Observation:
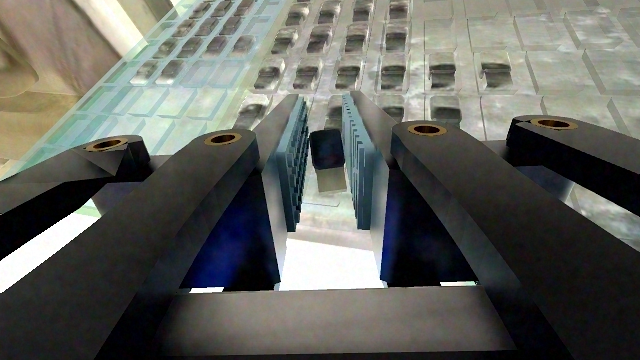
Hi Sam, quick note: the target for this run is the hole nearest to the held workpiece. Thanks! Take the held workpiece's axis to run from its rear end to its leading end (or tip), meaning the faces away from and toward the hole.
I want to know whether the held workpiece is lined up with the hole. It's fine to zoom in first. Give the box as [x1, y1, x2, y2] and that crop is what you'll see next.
[260, 120, 380, 240]
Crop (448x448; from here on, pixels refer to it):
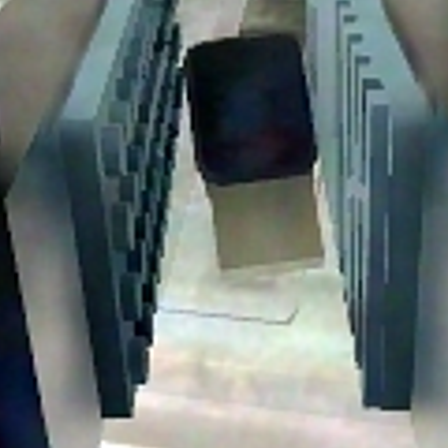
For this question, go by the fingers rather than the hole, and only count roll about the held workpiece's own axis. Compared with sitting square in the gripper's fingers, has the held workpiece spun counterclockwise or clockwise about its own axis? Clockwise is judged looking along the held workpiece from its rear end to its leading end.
counterclockwise
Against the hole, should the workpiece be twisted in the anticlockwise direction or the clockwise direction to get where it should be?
clockwise
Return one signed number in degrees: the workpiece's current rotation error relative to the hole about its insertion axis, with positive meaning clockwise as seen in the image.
-17
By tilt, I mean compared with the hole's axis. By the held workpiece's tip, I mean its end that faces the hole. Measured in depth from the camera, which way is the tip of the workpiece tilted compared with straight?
Away from the camera
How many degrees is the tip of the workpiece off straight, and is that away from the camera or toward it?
15°, away from the camera
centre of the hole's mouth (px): (242, 194)
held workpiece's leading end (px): (256, 164)
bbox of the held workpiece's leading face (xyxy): [187, 55, 321, 282]
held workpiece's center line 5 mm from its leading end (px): (255, 148)
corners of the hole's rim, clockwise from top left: (198, 87), (337, 94), (295, 322), (137, 304)
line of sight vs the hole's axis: 35°
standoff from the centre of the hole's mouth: 6.0 mm
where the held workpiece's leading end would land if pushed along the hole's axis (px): (262, 192)
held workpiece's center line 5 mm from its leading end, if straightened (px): (250, 139)
